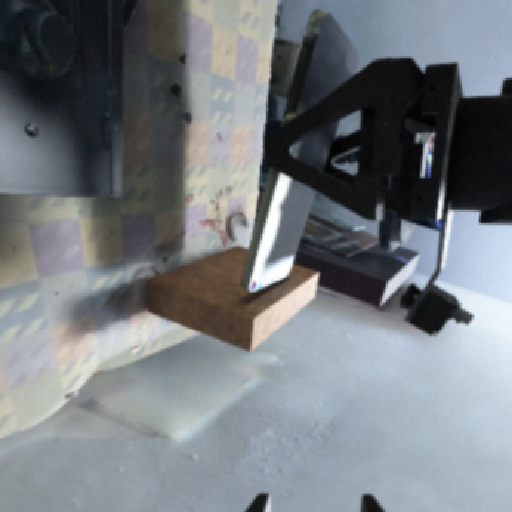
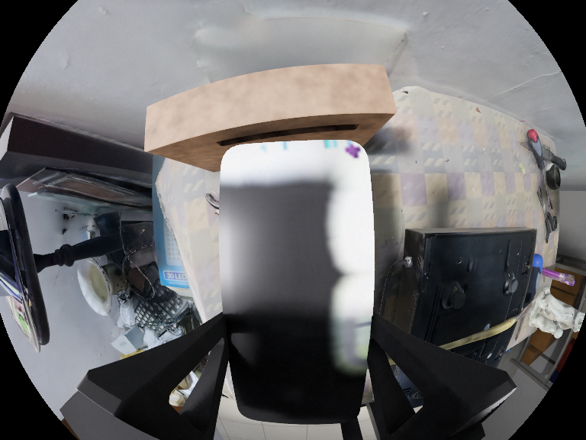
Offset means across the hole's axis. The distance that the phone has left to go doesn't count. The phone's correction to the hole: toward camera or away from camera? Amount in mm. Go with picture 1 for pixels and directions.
Away from camera, 3 mm.
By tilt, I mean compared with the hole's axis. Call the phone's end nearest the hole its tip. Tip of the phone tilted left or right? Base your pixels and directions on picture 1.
Left
